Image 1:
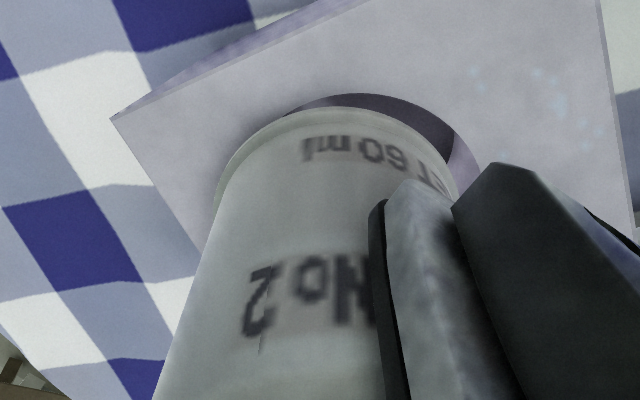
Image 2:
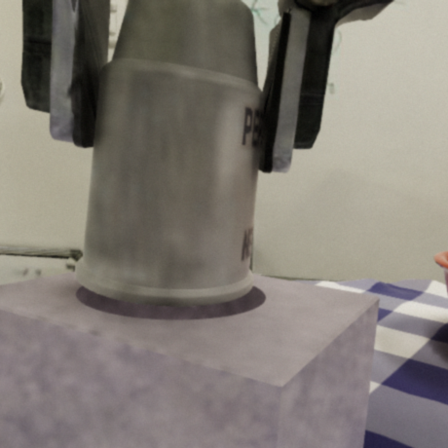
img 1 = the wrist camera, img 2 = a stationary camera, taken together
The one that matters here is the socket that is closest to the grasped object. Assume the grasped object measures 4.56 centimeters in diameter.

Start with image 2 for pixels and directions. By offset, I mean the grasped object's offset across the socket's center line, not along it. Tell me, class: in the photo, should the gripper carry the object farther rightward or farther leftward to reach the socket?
It should carry it farther rightward.
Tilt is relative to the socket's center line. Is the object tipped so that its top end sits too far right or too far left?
right
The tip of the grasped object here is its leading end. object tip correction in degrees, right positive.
2.2
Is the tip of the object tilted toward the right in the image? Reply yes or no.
no
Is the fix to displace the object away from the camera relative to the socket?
No
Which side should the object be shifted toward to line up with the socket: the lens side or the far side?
the lens side
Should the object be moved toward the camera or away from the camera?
toward the camera
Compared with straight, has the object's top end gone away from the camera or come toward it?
Toward
